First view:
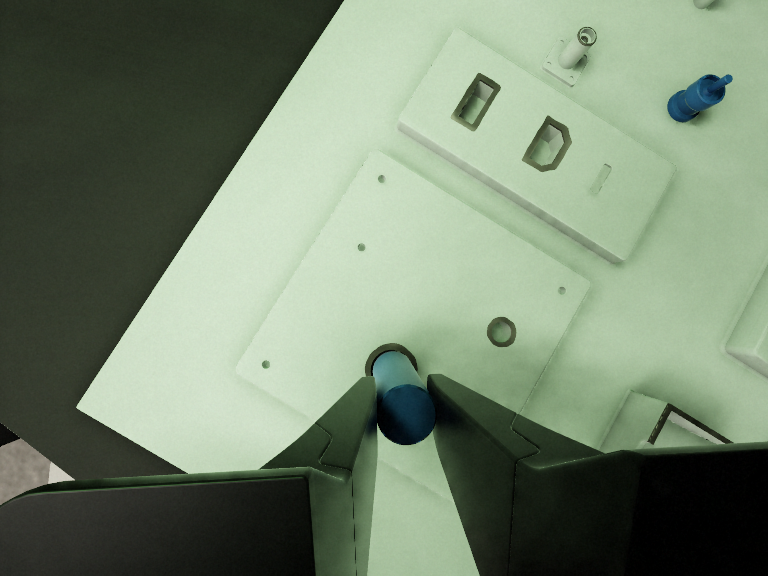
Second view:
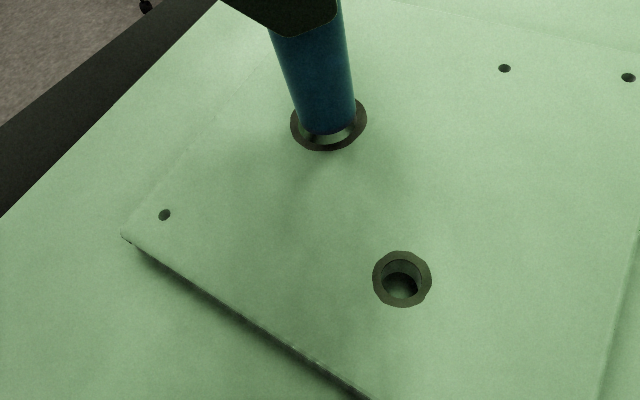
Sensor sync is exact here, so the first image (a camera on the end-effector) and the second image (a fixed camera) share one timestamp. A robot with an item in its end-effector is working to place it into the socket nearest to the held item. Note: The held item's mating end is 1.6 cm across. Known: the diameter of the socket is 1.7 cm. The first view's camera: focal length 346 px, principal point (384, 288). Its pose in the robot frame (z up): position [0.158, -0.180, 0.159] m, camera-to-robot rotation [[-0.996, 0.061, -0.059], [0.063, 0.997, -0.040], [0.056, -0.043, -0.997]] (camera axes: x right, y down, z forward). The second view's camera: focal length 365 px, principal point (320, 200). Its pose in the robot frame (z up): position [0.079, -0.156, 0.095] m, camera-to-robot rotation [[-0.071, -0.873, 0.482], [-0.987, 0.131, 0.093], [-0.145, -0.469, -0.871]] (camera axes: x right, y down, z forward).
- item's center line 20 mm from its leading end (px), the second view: (313, 54)
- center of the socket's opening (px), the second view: (326, 120)
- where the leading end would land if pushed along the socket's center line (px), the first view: (392, 369)
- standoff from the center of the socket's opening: 3.1 mm
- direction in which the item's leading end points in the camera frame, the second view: [0.18, 0.47, 0.86]
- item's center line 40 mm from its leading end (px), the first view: (403, 403)
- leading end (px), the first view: (392, 370)
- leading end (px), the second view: (327, 113)
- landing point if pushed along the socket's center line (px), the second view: (328, 120)
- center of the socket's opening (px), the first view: (391, 370)
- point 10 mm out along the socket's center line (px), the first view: (393, 375)
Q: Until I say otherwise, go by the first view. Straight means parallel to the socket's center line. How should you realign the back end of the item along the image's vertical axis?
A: Tilt it up
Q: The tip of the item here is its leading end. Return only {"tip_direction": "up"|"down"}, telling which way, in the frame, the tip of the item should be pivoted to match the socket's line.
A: {"tip_direction": "down"}
